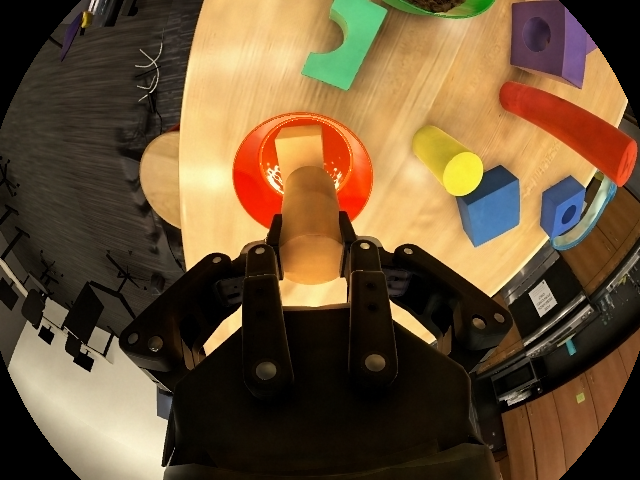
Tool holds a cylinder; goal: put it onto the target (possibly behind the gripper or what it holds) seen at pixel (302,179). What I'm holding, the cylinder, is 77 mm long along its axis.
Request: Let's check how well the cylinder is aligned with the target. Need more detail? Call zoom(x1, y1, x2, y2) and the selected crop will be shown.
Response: zoom(190, 70, 430, 310)
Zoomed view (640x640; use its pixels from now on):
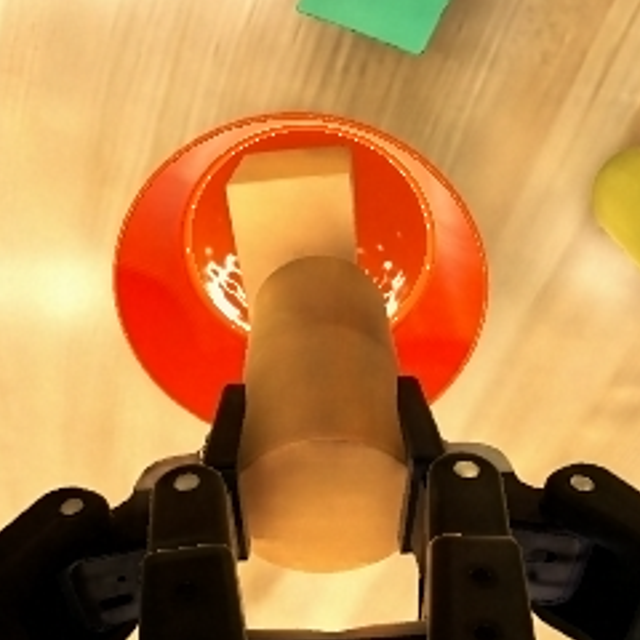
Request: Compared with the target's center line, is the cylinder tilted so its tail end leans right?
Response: Yes
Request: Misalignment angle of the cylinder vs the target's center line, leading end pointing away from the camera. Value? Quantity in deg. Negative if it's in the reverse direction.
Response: 1
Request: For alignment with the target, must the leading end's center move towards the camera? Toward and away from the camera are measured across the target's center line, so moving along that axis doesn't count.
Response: No
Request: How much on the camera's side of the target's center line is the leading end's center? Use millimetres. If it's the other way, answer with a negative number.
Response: 5.4
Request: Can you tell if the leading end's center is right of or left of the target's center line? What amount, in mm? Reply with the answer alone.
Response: Right, 6.7 mm
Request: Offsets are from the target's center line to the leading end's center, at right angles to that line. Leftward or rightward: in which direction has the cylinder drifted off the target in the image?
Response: Rightward
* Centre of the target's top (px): (300, 291)
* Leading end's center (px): (319, 315)
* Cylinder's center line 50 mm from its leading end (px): (324, 425)
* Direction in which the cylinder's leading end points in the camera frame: [-0.06, -0.66, 0.75]
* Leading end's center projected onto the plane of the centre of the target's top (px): (323, 279)
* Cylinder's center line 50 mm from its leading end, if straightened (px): (309, 425)
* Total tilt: 4 degrees
